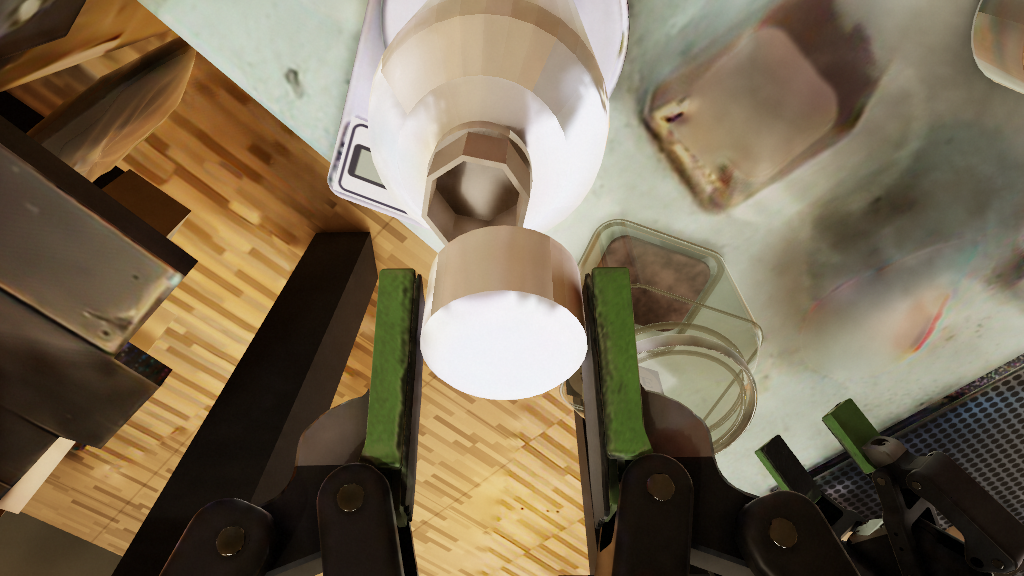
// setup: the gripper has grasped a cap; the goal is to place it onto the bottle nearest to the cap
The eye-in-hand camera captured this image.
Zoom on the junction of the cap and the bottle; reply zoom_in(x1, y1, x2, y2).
zoom_in(300, 0, 660, 360)
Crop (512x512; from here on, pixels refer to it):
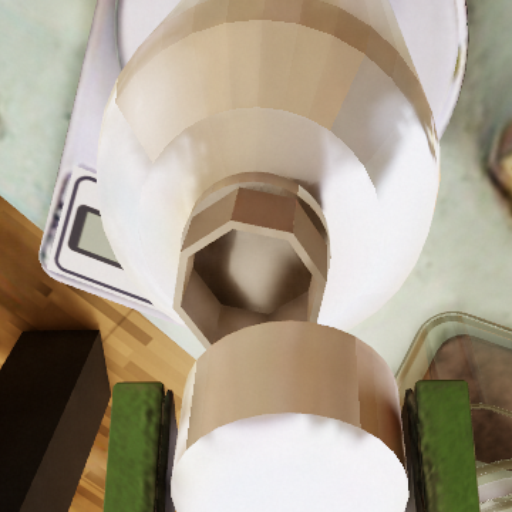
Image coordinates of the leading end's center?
(291, 403)
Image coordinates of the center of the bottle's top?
(248, 295)
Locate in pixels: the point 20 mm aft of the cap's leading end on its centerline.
(289, 505)
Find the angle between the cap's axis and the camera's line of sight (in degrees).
44.6°
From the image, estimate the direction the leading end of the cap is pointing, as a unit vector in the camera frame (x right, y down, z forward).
[0.00, -0.71, 0.71]
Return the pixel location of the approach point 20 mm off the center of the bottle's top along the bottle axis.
(240, 351)
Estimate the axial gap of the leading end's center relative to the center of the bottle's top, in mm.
26 mm
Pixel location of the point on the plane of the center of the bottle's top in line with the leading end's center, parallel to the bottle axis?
(294, 325)
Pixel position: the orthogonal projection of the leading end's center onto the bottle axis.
(237, 370)
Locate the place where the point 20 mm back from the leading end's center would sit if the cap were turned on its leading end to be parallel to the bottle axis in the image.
(287, 483)
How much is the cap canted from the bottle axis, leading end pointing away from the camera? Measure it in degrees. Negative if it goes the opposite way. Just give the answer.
-11.7
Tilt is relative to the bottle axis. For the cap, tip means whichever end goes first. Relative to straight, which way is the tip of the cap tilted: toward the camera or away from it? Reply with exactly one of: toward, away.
toward
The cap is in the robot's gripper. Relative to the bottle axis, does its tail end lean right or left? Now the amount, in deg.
right, 2.0°
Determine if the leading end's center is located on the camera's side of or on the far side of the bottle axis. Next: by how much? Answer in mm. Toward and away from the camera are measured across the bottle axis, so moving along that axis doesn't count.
far side, 5 mm
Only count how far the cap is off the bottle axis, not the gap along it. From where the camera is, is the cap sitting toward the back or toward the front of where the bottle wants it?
back
